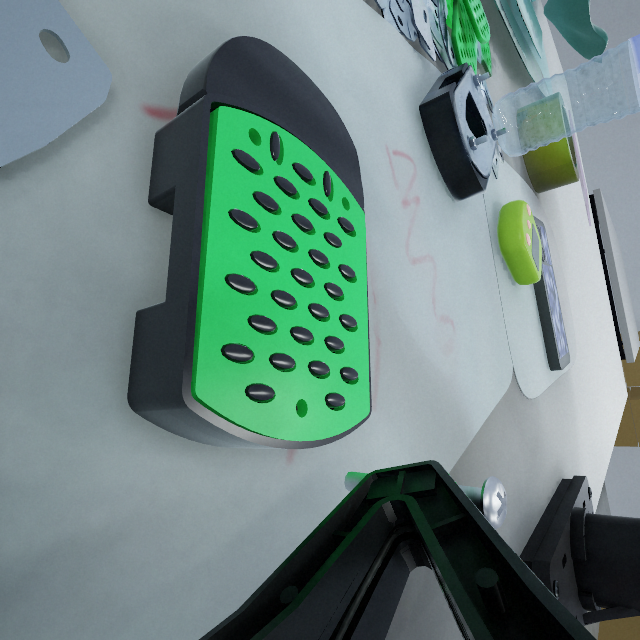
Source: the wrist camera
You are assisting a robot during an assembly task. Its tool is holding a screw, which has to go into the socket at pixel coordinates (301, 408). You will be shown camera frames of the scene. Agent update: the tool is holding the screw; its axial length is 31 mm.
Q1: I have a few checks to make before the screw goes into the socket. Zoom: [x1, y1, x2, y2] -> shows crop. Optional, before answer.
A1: [200, 350, 470, 620]
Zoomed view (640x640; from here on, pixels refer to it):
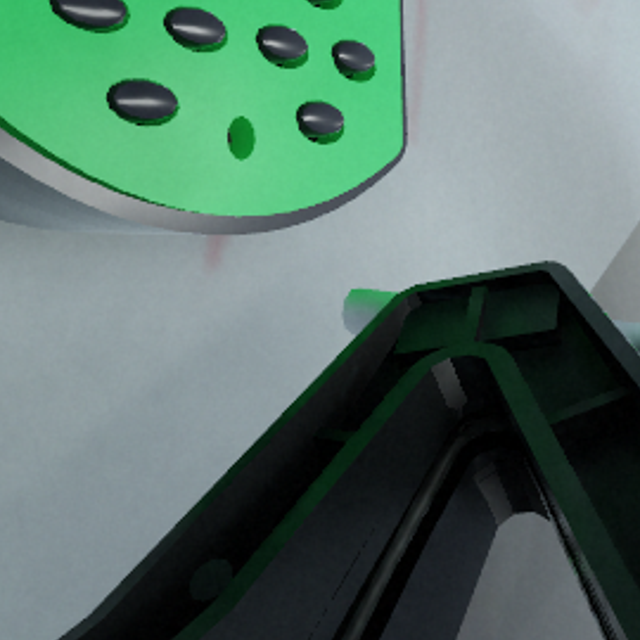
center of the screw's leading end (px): (356, 311)
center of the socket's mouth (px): (241, 138)
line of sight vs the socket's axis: 50°
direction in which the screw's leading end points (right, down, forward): [-0.73, 0.13, 0.67]
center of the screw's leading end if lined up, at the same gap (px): (361, 131)
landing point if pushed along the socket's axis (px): (230, 302)

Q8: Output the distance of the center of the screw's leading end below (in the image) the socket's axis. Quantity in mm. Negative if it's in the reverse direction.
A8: 15

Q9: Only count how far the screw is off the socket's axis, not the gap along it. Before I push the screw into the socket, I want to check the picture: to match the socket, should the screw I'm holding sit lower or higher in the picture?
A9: higher

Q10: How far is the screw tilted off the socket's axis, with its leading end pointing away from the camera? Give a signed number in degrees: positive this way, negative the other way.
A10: 5

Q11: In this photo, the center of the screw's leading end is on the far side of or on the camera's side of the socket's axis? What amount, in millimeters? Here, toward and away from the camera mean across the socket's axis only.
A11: 1 mm to the camera's side

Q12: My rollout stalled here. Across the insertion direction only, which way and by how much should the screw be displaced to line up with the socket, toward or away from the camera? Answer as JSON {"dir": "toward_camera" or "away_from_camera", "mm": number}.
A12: {"dir": "away_from_camera", "mm": 1}
